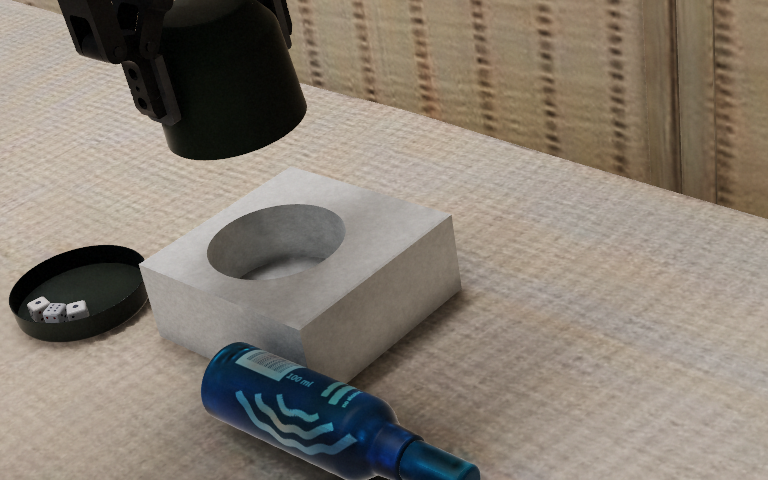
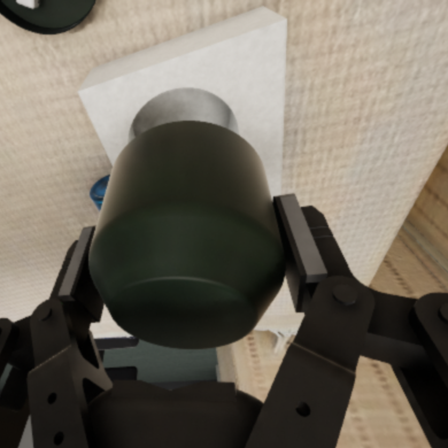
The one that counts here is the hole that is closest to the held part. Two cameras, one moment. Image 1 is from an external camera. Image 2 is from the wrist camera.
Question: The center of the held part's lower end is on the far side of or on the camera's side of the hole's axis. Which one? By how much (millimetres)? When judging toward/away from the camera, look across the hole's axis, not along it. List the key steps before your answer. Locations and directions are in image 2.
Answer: Image 2: leading end at (184, 196), hole at (182, 146)
Image 1: leading end at (236, 122), hole at (276, 240)
Let g be the gap along the axis, d the offset away from image 2's camera, and s the offset to the right in image 2
s ≈ -1.1 mm
In image 2 it looks 23.9 mm out along the axis: 0.48 g + 0.88 d = 23.9
In image 1 it looks 65.2 mm out along the axis: 0.86 g - 0.44 d + 0.25 s = 65.2
Solving: g = 70.4 mm, d = -11.2 mm
Final answer: camera's side, 11.2 mm
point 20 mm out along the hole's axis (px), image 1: (269, 209)
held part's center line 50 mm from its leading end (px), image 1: (209, 36)
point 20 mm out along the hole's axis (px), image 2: (183, 161)
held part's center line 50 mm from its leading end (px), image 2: (182, 279)
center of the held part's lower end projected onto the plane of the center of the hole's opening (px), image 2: (179, 131)
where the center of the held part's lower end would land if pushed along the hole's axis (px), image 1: (262, 234)
